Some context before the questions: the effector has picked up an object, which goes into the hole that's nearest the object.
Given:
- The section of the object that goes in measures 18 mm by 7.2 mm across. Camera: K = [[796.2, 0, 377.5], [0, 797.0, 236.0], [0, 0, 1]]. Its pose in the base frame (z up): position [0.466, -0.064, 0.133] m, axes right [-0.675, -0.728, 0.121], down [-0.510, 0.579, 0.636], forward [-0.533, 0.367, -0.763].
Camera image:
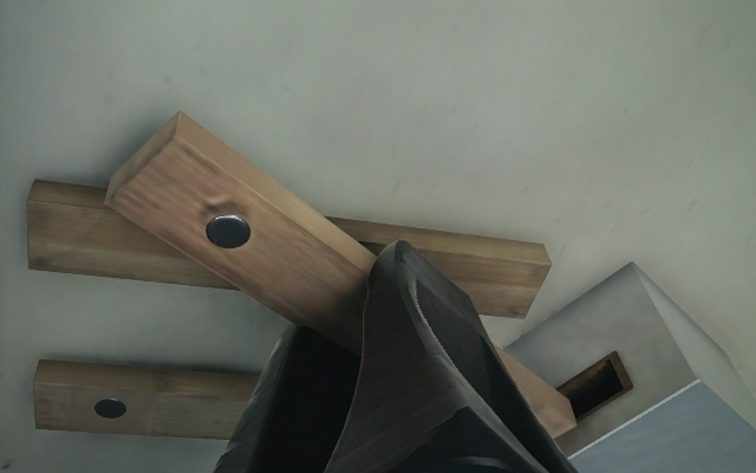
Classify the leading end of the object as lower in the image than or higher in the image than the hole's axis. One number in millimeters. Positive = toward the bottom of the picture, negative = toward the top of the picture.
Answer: 11.3

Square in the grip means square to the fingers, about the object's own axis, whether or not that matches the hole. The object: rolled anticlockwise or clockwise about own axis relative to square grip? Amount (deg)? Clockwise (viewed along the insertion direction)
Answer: 0°

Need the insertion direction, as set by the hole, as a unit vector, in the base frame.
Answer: [-1.00, 0.00, 0.00]

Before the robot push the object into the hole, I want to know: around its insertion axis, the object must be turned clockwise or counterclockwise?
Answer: Counterclockwise

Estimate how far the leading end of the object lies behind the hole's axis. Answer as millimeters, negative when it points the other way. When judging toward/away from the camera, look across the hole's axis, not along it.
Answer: 3.0

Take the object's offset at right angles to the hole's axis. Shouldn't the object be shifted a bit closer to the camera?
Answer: Yes

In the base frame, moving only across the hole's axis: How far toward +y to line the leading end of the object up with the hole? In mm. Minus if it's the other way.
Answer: -11.3

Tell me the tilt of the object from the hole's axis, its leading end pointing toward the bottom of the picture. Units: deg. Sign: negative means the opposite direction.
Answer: 0

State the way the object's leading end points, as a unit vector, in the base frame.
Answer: [-1.00, 0.00, 0.01]

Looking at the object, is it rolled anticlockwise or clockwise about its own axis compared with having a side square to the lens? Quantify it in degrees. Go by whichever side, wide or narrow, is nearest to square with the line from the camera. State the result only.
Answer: 34° clockwise
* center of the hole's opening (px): [579, 396]
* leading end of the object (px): [541, 430]
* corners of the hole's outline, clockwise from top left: [539, 403], [609, 358], [624, 389], [550, 434]
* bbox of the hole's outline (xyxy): [539, 358, 624, 434]
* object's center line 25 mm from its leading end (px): [473, 384]
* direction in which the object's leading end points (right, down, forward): [0.68, 0.51, 0.53]
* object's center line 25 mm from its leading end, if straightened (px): [473, 385]
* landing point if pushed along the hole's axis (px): [542, 431]
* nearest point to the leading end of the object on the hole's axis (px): [578, 395]
